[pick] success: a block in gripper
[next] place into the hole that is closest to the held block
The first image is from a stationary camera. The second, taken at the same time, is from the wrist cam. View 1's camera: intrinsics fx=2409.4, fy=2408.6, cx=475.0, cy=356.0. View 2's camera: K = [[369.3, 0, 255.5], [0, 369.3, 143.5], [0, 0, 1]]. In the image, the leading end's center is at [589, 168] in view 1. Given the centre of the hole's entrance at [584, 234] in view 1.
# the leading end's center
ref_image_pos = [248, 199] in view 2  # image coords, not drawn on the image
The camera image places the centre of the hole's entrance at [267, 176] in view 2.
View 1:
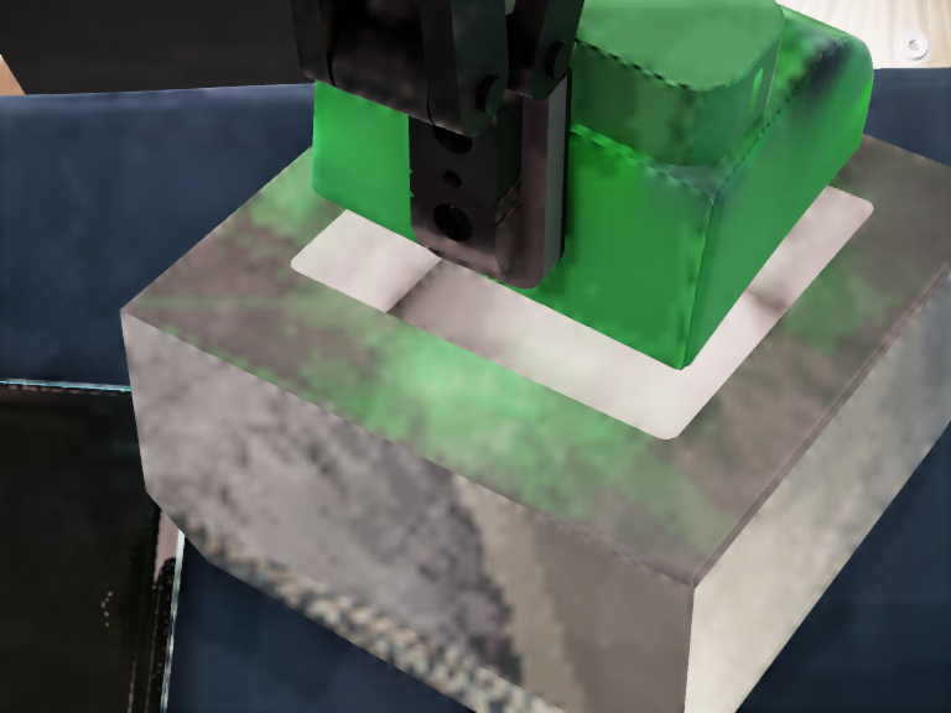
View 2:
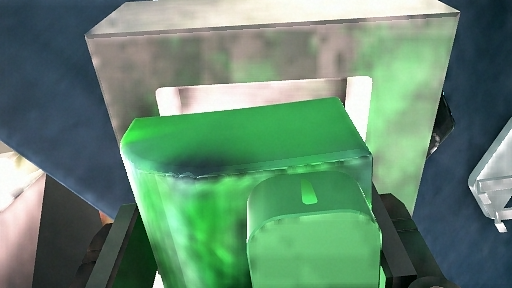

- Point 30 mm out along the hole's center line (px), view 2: [271, 242]
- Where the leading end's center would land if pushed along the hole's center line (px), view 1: [587, 203]
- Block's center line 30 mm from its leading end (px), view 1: [611, 21]
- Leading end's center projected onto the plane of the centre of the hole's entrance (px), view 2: [248, 185]

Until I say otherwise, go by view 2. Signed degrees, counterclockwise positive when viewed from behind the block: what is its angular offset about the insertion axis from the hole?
+3

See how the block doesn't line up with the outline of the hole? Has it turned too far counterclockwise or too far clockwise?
counterclockwise

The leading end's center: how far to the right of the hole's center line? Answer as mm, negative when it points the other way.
-7

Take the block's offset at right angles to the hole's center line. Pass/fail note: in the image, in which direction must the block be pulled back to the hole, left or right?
Right
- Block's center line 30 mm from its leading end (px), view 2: [248, 265]

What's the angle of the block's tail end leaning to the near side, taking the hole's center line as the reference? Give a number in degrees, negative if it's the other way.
6

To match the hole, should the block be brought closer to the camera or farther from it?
Closer

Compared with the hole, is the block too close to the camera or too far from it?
Too far
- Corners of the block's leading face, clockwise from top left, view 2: [132, 117], [339, 94], [341, 264], [178, 279]
